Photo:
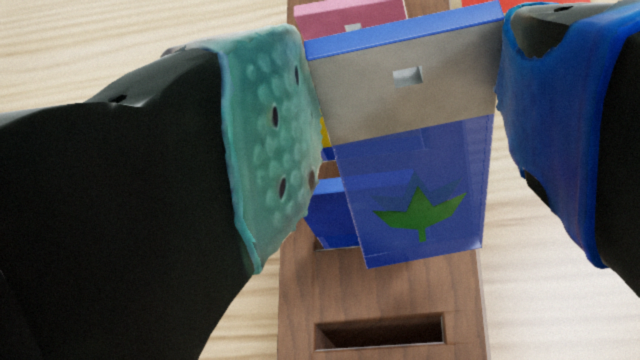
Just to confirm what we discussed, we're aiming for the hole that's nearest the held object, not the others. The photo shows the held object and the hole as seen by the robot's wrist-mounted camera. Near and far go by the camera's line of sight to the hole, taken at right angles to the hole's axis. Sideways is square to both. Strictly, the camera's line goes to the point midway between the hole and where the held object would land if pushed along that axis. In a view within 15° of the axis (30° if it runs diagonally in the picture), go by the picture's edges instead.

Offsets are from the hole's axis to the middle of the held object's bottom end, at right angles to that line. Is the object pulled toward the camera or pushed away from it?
pushed
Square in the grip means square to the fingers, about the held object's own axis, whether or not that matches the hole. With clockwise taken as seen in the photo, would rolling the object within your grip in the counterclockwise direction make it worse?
Yes
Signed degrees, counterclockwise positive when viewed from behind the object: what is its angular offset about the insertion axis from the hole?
+7.9
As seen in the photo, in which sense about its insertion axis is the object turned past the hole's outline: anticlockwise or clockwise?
anticlockwise
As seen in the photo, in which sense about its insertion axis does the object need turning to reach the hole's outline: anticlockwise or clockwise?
clockwise
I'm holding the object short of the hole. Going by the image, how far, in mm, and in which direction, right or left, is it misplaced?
16.7 mm, right
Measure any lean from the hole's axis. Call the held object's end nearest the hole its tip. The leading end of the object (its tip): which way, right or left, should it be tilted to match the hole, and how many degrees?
Right, 5.0°
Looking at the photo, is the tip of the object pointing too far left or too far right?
It's pointing too far left.
